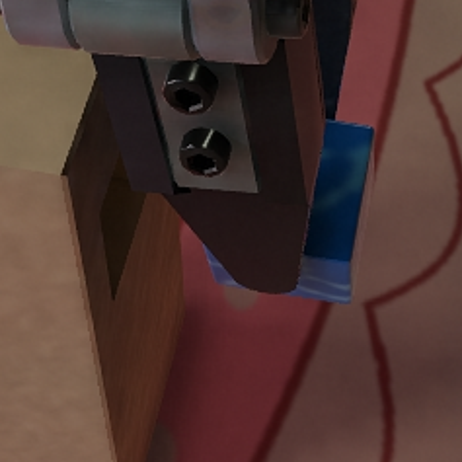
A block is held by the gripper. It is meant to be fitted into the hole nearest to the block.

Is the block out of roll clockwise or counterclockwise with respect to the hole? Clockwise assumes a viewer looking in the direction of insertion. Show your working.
Across its leading end, its midline runs from (206, 263) to (235, 130)
Matched to the hole, that would run from (204, 254) to (236, 140)
So it's rolled about 16° counterclockwise
Answer: Counterclockwise
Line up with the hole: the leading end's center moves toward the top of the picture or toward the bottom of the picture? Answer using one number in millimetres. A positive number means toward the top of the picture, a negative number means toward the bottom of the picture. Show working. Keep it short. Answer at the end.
Leading end at (221, 196), hole at (126, 196)
Gap along the axis ≈ 13.6 mm
Pushed straight in, it lands at (123, 180)
Its miss has a component of 15.5 px toward the top of the picture
Scale that way ≈ 7.15 px/mm
Offset = 15.5 / 7.15 = 2.2 mm
Answer: -2.2
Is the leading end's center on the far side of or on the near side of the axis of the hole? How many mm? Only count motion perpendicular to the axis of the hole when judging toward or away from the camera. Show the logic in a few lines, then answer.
Leading end at (221, 196), hole at (126, 196)
Gap along the axis ≈ 13.6 mm
Pushed straight in, it lands at (123, 180)
Its miss has a component of 5.6 px to the near side
Scale that way ≈ 1.48 px/mm
Offset = 5.6 / 1.48 = 3.8 mm
Answer: 3.8 mm to the near side
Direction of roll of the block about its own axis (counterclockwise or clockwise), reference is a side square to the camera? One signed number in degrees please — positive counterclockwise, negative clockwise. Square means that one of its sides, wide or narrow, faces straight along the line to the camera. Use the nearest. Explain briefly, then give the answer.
Across its leading end, its midline runs from (206, 263) to (235, 130)
Square to the camera, that would run from (209, 267) to (232, 124)
So it's rolled about 20° clockwise
Answer: -20
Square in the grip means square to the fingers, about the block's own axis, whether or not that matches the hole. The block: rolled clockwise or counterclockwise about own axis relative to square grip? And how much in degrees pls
17° counterclockwise
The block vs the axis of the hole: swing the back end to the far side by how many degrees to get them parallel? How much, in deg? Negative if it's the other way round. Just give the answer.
1
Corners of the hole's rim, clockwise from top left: (141, 86), (150, 182), (112, 304), (99, 213)
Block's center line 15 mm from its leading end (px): (327, 212)
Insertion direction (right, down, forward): [-0.99, -0.16, -0.03]
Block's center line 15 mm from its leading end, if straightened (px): (328, 213)
